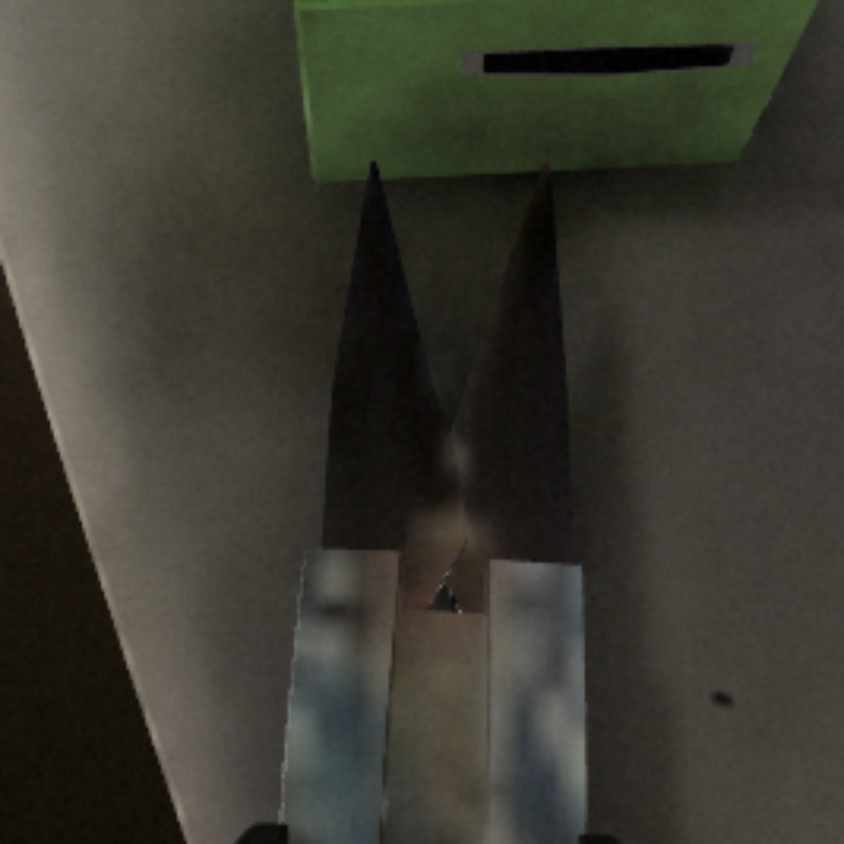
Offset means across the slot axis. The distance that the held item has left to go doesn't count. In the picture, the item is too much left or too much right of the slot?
Too much left

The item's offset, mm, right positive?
-15 mm

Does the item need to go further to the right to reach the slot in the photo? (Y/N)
Y

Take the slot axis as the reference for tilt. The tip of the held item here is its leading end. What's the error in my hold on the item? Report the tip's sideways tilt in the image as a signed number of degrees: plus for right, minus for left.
5°

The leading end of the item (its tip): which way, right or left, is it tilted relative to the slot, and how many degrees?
Right, 5°

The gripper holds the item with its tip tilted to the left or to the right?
The tip is tilted to the right.

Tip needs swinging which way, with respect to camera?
Toward the camera.

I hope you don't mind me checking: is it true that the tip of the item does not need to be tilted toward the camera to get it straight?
No

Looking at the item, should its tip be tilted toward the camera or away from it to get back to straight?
toward
